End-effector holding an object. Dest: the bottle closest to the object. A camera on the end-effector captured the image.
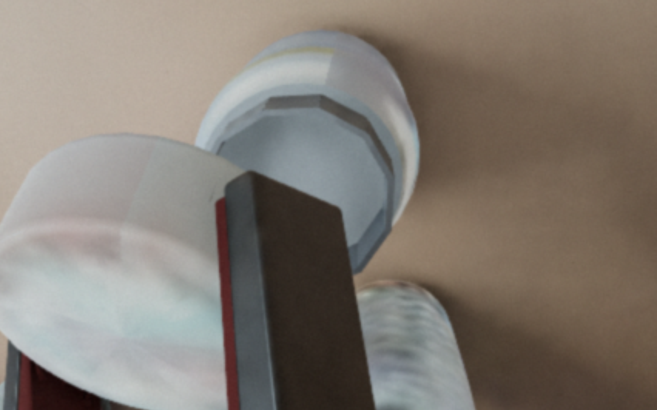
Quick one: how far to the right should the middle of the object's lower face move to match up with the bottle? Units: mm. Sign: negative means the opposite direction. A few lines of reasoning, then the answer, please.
Leading end at (157, 244), bottle at (290, 206)
Gap along the axis ≈ 47.1 mm
Pushed straight on, it lands at (207, 171)
Its miss has a component of 89.3 px to the left
Scale that way ≈ 4.33 px/mm
Offset = 89.3 / 4.33 = 20.6 mm
Answer: 20.6
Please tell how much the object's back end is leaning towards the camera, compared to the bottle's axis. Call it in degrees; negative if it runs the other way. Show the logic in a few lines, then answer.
If it were straight, the object would be seen about 26° from end-on
It's seen about 52° from end-on
Its back end leans 52 - 26 = 26° further from the camera, so its leading end points nearer to the camera
Answer: -26
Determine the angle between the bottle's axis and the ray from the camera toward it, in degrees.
19
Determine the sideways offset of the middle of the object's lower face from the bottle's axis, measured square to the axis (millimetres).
20.6
